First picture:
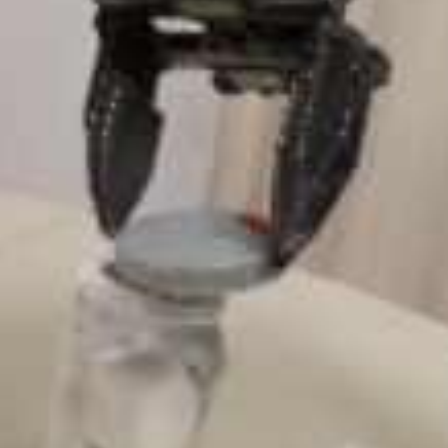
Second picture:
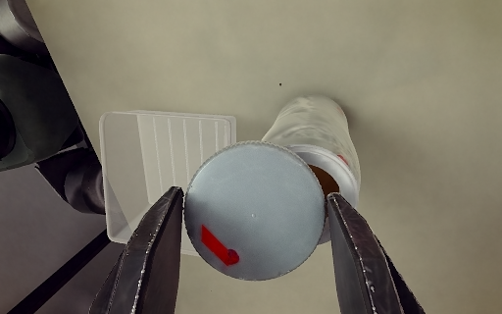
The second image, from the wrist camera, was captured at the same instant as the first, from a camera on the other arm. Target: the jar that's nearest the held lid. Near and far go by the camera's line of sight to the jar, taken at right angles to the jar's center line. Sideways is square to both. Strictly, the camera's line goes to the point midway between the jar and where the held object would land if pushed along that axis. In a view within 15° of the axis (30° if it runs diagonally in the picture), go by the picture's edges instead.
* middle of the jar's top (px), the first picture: (154, 276)
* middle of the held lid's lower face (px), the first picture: (202, 261)
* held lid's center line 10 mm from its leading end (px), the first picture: (198, 230)
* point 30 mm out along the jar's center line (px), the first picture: (169, 184)
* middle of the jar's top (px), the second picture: (298, 202)
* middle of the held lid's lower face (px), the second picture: (254, 207)
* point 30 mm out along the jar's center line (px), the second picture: (291, 250)
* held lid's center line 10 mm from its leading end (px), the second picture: (253, 216)
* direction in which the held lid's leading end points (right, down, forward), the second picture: [0.05, -0.12, 0.99]
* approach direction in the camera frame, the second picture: [0.23, -0.35, 0.91]
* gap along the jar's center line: 10.5 mm
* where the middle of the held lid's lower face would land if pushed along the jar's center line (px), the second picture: (260, 194)
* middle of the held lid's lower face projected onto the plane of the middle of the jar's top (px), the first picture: (196, 294)
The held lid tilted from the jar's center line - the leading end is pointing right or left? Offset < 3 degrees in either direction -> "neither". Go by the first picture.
right
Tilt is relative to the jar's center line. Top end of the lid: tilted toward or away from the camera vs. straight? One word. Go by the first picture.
toward
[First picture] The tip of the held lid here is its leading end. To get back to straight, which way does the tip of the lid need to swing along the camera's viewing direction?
Toward the camera
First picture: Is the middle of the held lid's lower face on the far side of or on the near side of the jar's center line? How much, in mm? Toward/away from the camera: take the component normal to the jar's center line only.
near side, 8.8 mm
